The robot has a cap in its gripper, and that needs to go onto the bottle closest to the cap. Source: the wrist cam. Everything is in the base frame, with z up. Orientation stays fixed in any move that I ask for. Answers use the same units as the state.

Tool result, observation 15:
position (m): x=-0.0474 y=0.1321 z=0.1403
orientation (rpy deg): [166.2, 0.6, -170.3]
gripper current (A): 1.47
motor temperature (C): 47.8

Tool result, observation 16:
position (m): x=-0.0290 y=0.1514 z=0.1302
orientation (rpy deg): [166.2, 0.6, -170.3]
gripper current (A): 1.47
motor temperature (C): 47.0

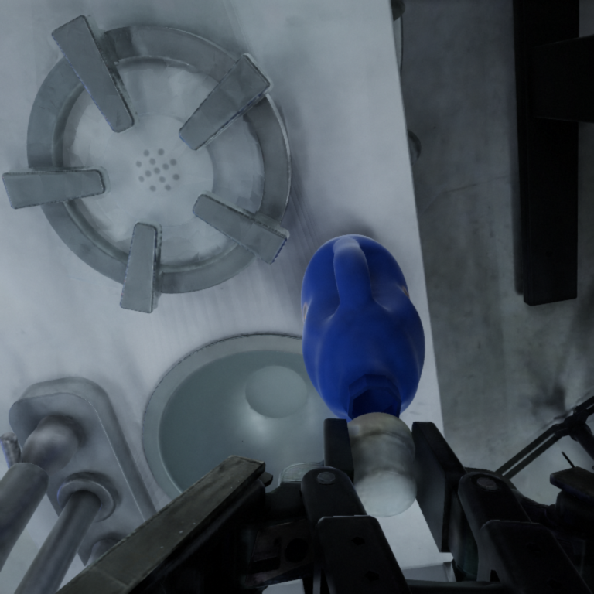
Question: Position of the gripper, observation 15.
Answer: x=-0.0474 y=0.1321 z=0.1403

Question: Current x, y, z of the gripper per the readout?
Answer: x=-0.0290 y=0.1514 z=0.1302

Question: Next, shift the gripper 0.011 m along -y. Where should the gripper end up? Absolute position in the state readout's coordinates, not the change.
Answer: x=-0.0290 y=0.1404 z=0.1302

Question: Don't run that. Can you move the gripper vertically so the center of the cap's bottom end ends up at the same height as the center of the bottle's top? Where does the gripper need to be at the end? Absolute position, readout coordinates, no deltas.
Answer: x=-0.0290 y=0.1514 z=0.1172
